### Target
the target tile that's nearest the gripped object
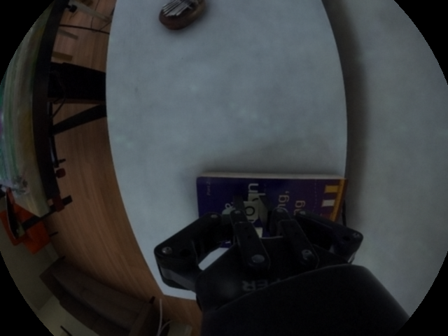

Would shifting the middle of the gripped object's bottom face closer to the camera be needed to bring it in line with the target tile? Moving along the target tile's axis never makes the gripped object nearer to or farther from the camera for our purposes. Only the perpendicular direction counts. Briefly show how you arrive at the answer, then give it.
Leading end at (248, 210), target tile at (256, 202)
Gap along the axis ≈ 12.1 mm
Pushed straight on, it lands at (248, 204)
Its miss has a component of 1.5 px farther from the camera
Scale that way ≈ 0.78 px/mm
Offset = 1.5 / 0.78 = 1.9 mm
Final answer: yes

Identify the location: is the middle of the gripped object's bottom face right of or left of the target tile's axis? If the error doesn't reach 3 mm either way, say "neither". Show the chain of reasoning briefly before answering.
Leading end at (248, 210), target tile at (256, 202)
Gap along the axis ≈ 12.1 mm
Pushed straight on, it lands at (248, 204)
Its miss has a component of 8.6 px left
Scale that way ≈ 0.89 px/mm
Offset = 8.6 / 0.89 = 9.7 mm
Final answer: left
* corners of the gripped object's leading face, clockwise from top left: (240, 201), (258, 201), (257, 218), (239, 218)
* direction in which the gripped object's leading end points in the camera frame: [-0.01, 0.03, 1.00]
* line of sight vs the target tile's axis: 27 degrees
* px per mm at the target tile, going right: 0.9
